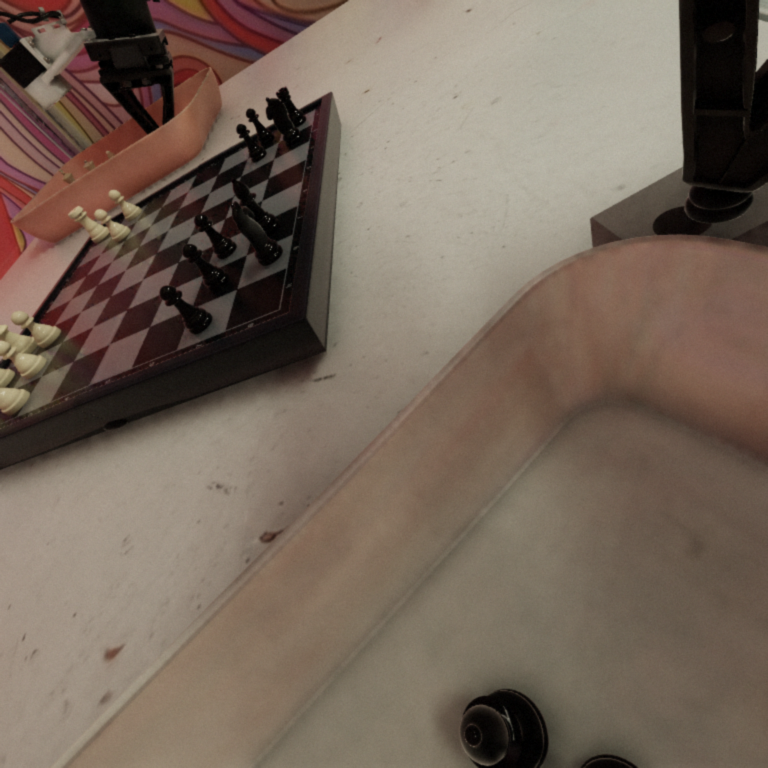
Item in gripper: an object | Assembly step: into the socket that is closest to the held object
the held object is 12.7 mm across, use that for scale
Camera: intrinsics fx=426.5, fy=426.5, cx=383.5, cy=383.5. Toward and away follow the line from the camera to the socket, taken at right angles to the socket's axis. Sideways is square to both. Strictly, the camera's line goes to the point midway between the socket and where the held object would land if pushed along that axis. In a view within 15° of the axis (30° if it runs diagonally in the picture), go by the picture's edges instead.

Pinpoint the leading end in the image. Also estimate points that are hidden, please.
(716, 206)
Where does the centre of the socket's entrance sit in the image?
(682, 222)
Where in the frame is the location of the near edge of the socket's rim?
(679, 239)
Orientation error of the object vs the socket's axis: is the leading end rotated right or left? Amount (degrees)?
2° left
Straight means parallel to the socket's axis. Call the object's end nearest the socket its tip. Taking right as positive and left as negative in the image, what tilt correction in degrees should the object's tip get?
2°
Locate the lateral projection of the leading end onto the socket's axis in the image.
(684, 193)
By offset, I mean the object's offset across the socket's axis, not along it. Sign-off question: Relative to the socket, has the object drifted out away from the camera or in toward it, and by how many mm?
In toward the camera, 6.4 mm
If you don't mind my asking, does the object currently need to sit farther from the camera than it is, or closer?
farther
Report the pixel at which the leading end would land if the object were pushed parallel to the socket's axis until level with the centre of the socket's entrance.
(712, 236)
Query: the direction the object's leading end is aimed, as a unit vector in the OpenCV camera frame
[0.38, 0.57, 0.73]
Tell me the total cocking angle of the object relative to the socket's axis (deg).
3
